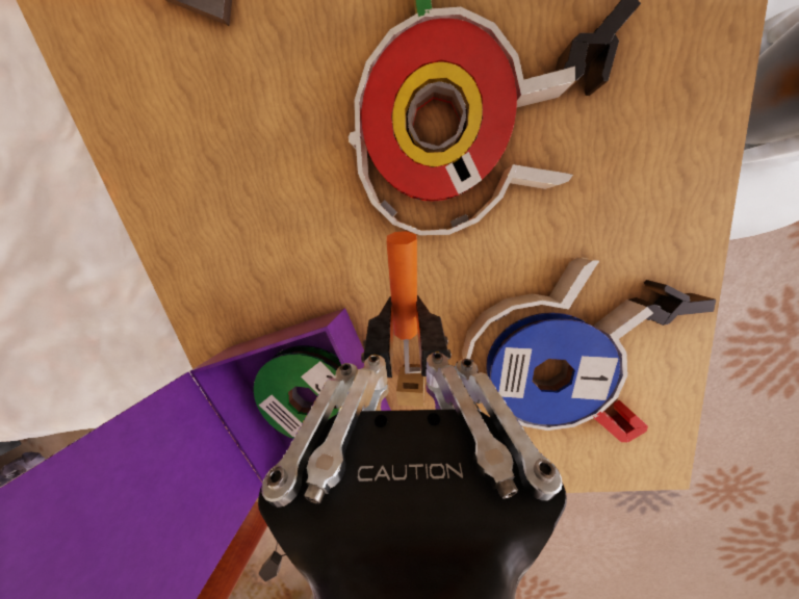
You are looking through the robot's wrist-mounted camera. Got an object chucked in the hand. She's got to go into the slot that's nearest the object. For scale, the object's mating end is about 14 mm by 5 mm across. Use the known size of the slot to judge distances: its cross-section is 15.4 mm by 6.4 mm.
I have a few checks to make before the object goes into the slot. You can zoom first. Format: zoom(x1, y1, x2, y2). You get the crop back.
zoom(350, 300, 460, 410)
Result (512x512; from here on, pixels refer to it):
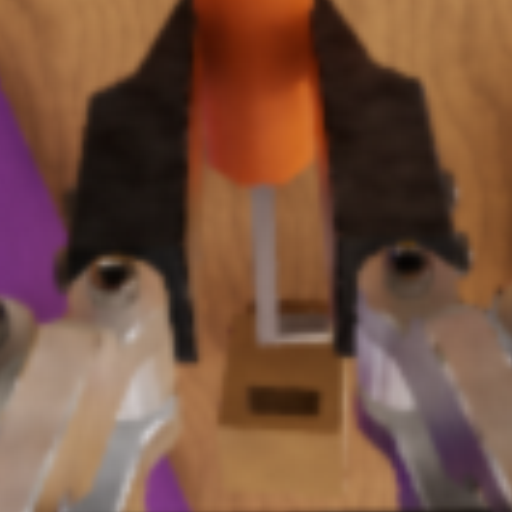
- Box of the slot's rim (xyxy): [243, 385, 321, 417]
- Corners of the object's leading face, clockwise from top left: x=256, y=323, x=329, y=319, x=332, y=342, x=257, y=345
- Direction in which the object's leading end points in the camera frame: [0.05, 0.79, 0.62]
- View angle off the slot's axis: 35°
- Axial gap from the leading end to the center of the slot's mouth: 25.7 mm
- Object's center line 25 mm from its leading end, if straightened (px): x=290, y=242
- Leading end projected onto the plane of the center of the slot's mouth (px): x=296, y=413

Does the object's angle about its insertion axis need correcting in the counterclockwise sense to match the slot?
No.

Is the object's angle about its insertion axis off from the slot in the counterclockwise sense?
Yes.

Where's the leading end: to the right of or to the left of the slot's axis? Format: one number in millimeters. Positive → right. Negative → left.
2.8

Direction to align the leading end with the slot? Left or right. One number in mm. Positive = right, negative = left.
-2.8

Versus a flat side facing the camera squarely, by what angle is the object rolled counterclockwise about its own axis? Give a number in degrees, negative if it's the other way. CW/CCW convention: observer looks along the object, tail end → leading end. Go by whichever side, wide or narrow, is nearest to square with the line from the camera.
3

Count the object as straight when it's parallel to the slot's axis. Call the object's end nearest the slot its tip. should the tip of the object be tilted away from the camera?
no

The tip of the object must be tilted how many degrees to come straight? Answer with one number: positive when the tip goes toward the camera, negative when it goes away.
+2°

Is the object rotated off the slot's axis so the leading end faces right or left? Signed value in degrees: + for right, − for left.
-1

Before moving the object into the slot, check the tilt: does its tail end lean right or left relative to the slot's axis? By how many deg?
1° right

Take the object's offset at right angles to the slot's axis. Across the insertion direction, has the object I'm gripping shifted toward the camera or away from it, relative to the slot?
It has shifted toward the camera.

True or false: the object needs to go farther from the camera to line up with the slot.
True
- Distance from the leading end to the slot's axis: 4.1 mm
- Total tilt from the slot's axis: 2°
